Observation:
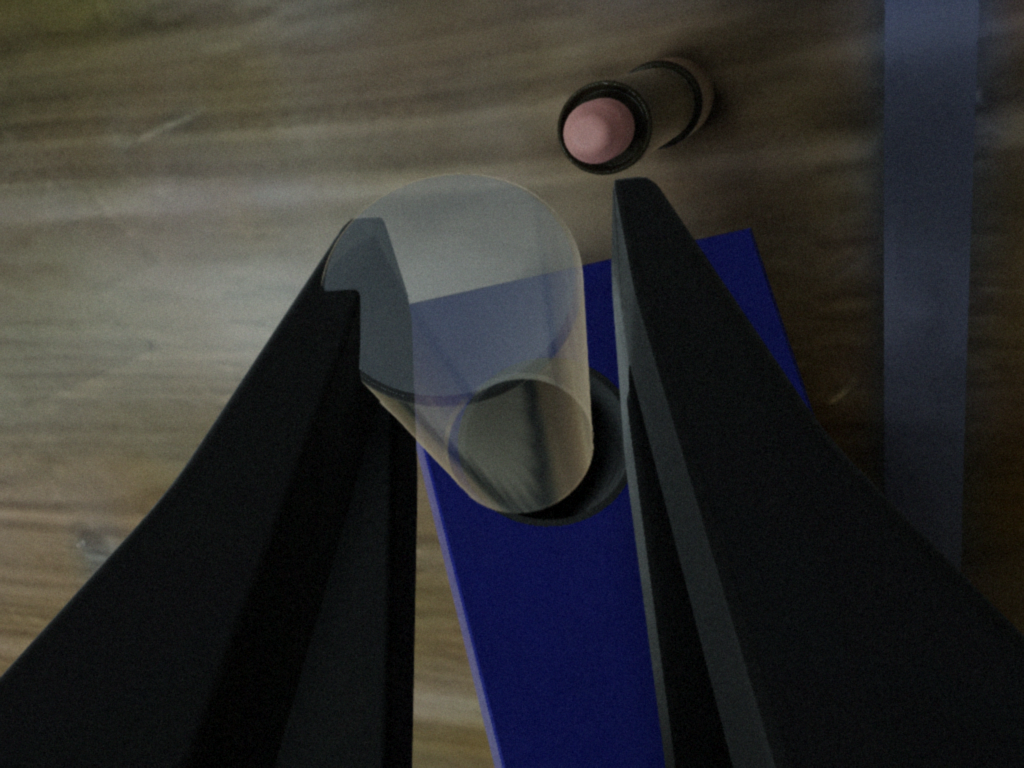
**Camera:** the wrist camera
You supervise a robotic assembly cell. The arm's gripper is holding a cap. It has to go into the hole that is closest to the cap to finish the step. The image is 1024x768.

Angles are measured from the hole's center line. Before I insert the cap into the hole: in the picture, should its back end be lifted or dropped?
Dropped
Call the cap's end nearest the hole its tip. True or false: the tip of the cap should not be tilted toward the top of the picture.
False
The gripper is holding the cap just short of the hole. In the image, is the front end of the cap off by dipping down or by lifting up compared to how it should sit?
down
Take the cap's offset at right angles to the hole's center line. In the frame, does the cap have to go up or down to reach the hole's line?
It has to go up in the frame.
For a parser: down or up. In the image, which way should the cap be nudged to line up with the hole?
up
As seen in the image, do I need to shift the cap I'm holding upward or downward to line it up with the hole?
upward
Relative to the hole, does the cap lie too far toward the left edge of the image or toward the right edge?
It lies too far toward the left edge.
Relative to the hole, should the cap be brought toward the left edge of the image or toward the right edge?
It should be brought toward the right edge.
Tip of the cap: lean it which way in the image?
Left
